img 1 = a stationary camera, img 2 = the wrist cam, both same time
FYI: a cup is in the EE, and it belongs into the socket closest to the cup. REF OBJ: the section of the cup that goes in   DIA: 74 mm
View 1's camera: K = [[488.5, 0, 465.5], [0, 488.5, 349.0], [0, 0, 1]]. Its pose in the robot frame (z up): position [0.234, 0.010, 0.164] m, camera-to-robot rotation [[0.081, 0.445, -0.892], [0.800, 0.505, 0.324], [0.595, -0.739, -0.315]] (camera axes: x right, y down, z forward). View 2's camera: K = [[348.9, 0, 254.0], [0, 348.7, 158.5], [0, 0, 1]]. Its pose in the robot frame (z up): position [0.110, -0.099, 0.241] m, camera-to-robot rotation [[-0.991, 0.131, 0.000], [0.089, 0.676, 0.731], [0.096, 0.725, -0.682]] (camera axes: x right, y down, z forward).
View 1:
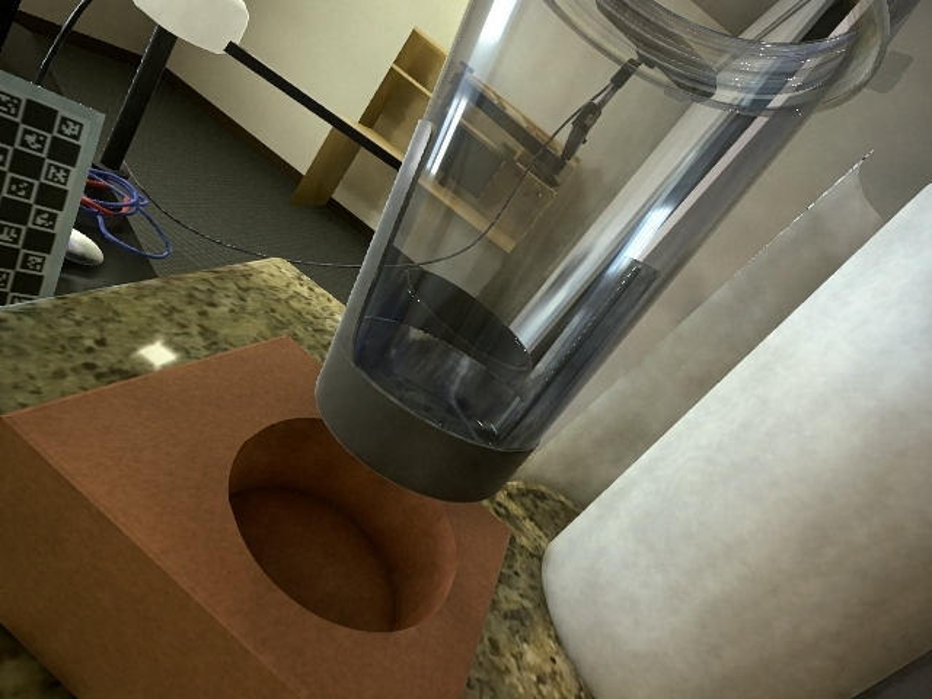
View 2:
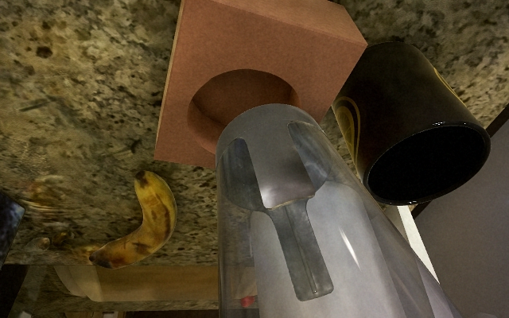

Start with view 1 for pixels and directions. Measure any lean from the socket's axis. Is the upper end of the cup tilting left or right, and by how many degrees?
Left, 8 degrees
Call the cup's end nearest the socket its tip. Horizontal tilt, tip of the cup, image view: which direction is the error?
Right
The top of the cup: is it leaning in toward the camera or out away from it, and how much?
Out away from the camera, 3 degrees
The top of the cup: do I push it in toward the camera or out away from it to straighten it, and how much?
In toward the camera, 3 degrees
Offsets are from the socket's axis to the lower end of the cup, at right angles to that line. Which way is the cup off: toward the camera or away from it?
Away from the camera, 12.8 mm.
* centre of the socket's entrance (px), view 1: [356, 507]
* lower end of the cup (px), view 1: [411, 431]
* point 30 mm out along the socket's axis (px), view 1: [407, 444]
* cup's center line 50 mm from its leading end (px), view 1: [488, 302]
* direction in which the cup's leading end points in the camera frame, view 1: [-0.50, 0.83, 0.26]
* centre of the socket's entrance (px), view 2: [245, 119]
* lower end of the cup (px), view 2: [268, 147]
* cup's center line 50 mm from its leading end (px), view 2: [287, 204]
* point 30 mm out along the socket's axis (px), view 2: [248, 150]
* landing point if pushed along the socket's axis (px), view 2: [263, 120]
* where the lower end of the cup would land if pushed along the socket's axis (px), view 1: [368, 484]
